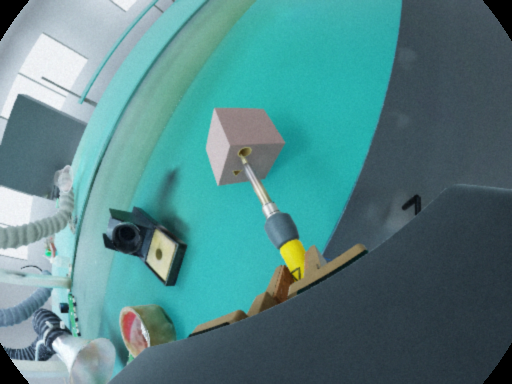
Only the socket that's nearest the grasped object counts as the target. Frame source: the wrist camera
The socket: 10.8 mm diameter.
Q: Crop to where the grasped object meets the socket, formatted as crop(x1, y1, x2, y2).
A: crop(200, 100, 300, 200)
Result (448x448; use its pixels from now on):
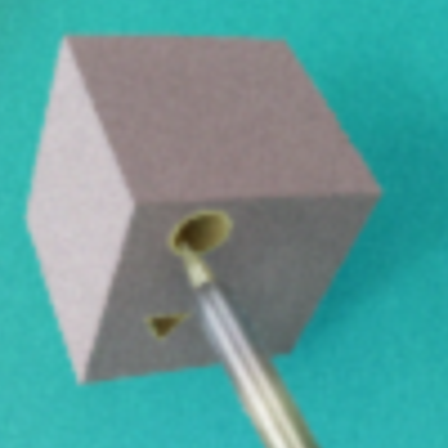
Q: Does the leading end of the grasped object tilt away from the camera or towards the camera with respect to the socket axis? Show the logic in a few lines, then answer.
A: If it were straight, the grasped object would be seen about 53° from end-on
It's seen about 46° from end-on
Its rear end leans 53 - 46 = 7° towards the camera, so its leading end points away from the camera
Answer: away
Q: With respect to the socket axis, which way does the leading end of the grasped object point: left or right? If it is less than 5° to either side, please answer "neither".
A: neither
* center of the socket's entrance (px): (200, 233)
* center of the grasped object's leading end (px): (182, 242)
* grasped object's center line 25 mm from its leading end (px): (231, 333)
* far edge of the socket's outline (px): (207, 248)
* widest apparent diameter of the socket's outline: 56 px
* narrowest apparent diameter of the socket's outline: 34 px
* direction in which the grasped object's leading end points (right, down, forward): [-0.39, -0.75, 0.54]
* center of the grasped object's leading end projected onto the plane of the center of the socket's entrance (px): (180, 238)
